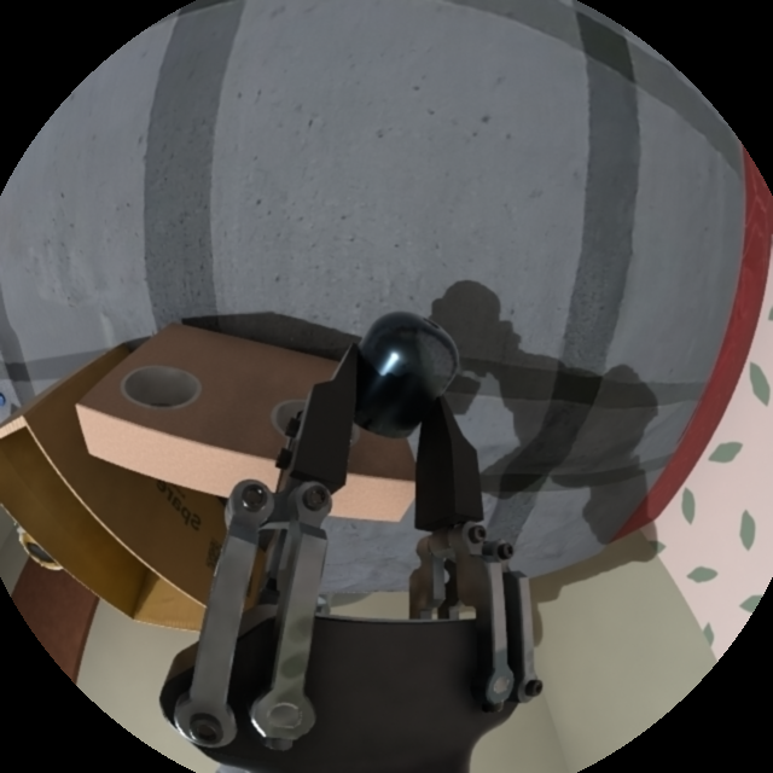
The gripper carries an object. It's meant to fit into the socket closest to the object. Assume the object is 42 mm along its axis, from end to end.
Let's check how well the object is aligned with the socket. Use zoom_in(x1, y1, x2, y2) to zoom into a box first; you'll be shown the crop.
zoom_in(260, 230, 600, 570)
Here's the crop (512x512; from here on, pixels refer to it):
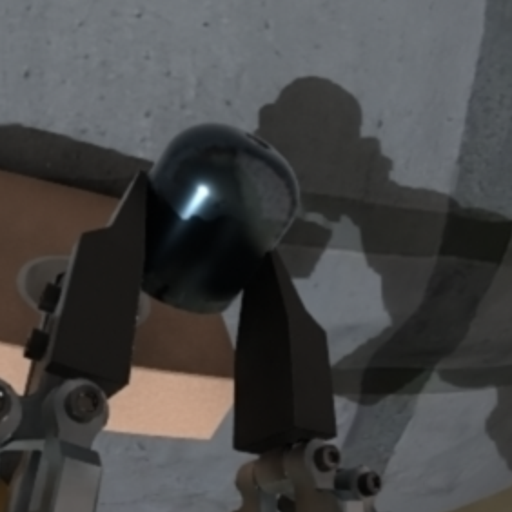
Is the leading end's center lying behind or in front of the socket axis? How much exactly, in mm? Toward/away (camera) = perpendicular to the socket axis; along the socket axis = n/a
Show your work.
Leading end at (172, 270), socket at (84, 290)
Gap along the axis ≈ 21.7 mm
Pushed straight in, it lands at (149, 329)
Its miss has a component of 16.0 px toward the viewer
Scale that way ≈ 2.0 px/mm
Offset = 16.0 / 2.0 = 8.0 mm
Answer: in front, 8.0 mm
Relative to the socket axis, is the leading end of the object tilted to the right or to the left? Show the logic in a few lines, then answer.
Leading end at (172, 270)
30 mm back along its center line: (232, 180)
If it were straight, that would be at (213, 170)
The difference has a component of 21.3 px to the right
At about 4.09 px/mm, that's 21.3 / 4.09 = 5.2 mm
Its rear end leans asin(5.2 / 30) = 10° that way, so its leading end points to the left
Answer: left
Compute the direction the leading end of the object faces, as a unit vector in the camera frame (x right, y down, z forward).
[-0.50, 0.76, 0.43]
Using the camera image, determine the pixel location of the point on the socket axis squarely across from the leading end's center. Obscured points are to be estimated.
(101, 230)
